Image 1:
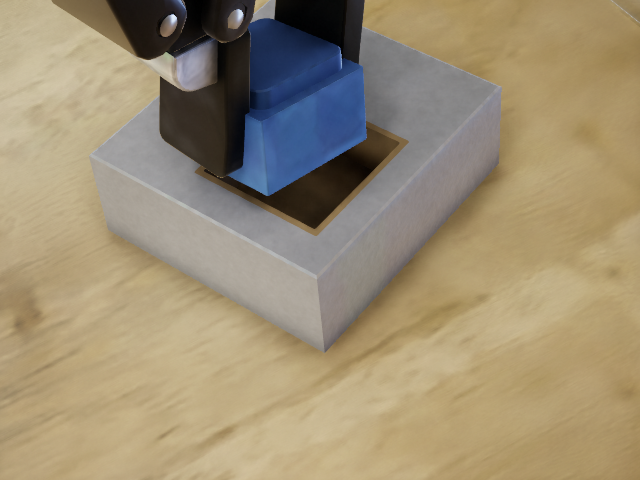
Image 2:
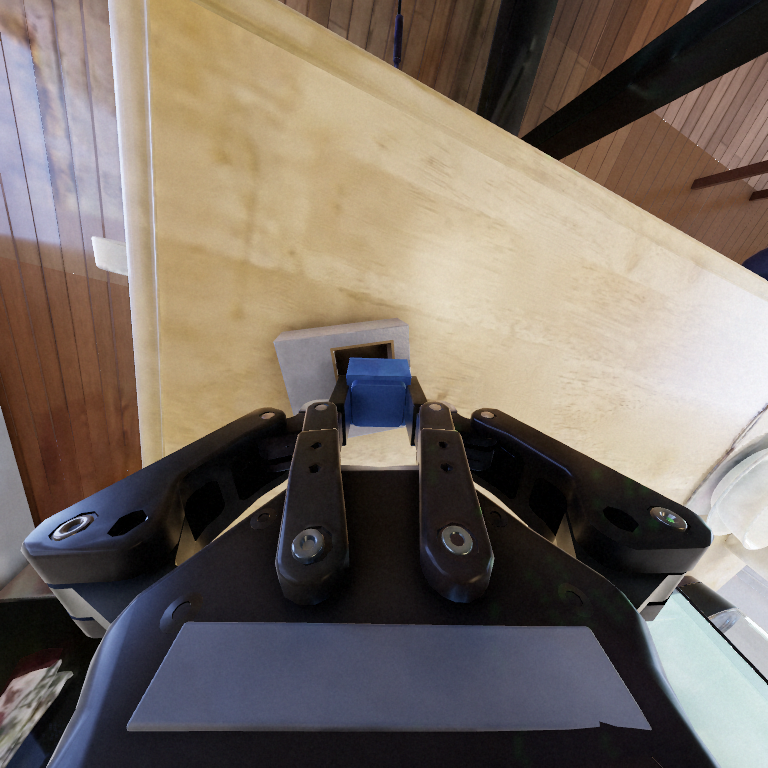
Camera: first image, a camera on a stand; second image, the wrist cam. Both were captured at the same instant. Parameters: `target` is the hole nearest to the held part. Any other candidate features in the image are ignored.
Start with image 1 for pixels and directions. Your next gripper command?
Swing the held part's rear end 13° closer to the camera, pivoting on its leading end. Twist it 7° counterclockwise, as seen from its rear end. Move the held part 0.007 m right and 0.001 m farther from the camera. Then push it straight in.

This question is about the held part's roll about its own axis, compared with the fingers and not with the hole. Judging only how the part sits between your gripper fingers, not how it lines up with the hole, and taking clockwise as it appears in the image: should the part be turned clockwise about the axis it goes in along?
No
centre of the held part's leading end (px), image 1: (270, 143)
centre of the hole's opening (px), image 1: (302, 156)
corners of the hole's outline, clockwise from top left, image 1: (203, 170), (290, 90), (400, 142), (314, 229)
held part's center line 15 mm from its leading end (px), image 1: (265, 87)
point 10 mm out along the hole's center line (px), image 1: (298, 126)
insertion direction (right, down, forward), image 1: [0.07, 0.66, 0.74]
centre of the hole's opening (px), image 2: (366, 373)
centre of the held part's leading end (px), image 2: (377, 382)
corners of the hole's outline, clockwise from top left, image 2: (333, 350), (391, 342), (394, 393), (342, 402)
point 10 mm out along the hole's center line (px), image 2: (368, 379)
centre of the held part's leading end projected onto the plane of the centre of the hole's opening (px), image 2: (376, 378)
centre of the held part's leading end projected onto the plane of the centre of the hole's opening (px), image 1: (273, 164)
